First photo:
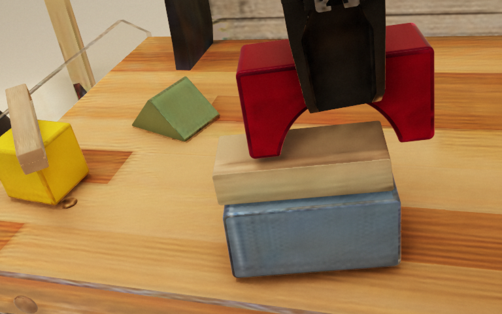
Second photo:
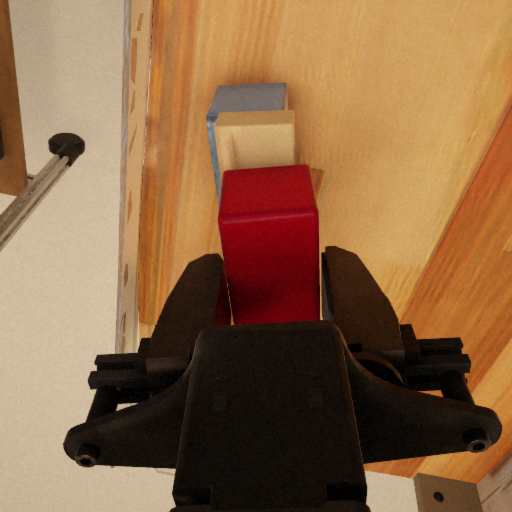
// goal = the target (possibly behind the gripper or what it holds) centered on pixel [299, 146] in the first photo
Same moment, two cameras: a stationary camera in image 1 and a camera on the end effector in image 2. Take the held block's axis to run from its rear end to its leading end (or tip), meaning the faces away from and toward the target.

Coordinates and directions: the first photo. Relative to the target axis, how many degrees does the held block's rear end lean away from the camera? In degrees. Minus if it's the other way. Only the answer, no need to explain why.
+6
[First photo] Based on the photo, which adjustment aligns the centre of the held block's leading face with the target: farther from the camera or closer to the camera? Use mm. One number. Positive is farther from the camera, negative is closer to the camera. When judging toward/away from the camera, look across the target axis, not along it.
-4
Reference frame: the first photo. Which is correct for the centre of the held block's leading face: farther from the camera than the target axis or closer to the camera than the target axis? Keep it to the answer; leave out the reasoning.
Farther
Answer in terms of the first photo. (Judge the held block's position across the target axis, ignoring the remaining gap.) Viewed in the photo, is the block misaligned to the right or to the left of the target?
Right
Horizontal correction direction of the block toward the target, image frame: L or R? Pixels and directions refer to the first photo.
L
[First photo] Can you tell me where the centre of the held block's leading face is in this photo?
(337, 131)
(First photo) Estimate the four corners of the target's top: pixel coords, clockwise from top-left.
(217, 134), (381, 118), (392, 159), (210, 175)
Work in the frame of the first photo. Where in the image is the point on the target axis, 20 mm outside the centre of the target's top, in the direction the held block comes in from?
(293, 95)
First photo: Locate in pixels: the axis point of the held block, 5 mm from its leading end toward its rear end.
(336, 118)
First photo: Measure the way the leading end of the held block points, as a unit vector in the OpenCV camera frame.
[0.15, 0.87, 0.46]
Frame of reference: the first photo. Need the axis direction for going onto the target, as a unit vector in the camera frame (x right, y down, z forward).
[0.14, 0.83, 0.55]
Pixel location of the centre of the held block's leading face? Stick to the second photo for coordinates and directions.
(272, 239)
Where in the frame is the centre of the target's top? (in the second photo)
(259, 205)
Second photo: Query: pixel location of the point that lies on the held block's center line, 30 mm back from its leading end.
(274, 293)
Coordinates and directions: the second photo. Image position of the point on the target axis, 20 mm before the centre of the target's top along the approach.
(253, 238)
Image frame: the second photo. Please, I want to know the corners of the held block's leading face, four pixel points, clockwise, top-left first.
(222, 168), (309, 161), (313, 299), (241, 304)
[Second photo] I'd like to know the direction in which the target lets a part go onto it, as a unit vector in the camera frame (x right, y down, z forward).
[0.10, -0.61, 0.79]
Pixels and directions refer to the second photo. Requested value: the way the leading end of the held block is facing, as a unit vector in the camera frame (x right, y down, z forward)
[0.00, -0.59, 0.81]
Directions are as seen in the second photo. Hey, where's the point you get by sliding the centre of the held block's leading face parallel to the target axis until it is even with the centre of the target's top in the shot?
(272, 237)
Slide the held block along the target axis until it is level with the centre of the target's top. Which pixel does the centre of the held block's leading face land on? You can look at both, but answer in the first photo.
(337, 136)
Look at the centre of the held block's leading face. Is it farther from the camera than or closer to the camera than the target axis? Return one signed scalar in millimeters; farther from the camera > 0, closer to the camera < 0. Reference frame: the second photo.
+13
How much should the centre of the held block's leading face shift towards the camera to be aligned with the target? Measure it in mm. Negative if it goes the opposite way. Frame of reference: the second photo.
+13
